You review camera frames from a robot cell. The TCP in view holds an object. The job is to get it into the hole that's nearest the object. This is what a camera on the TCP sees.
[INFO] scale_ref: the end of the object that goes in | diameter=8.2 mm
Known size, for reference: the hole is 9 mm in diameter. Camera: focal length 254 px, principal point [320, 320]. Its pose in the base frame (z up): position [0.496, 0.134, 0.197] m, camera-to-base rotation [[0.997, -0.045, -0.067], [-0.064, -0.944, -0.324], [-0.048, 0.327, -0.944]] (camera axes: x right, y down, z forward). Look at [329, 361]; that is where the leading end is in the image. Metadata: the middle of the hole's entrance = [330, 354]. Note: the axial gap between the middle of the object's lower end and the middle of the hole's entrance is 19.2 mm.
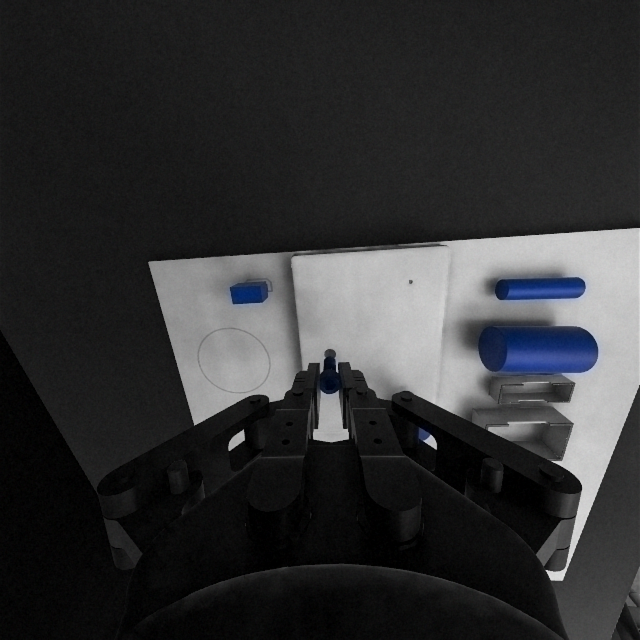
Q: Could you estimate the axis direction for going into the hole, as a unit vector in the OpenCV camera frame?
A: [0.05, -0.33, 0.94]

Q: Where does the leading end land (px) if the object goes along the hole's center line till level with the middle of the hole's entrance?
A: [330, 349]

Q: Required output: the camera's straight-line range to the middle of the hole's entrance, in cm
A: 19.8 cm

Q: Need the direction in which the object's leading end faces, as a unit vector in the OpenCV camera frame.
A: [0.05, -0.36, 0.93]

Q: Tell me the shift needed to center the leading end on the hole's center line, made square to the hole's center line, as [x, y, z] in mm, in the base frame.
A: [-0.3, -4.3, 0.0]

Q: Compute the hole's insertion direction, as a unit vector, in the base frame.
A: [0.00, 0.00, -1.00]

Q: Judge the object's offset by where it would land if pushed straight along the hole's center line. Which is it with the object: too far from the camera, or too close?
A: Too close to the camera, 4.3 mm.

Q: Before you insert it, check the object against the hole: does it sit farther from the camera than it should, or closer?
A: Closer

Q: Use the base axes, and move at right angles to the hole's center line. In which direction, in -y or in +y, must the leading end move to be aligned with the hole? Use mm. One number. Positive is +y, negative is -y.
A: -4.3

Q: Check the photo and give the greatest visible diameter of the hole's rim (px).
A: 12

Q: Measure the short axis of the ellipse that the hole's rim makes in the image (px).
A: 10

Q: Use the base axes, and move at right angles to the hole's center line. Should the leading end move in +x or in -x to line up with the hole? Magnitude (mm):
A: 0.3 mm -x

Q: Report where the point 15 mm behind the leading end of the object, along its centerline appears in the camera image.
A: [329, 373]

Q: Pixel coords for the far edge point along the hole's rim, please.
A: [329, 359]
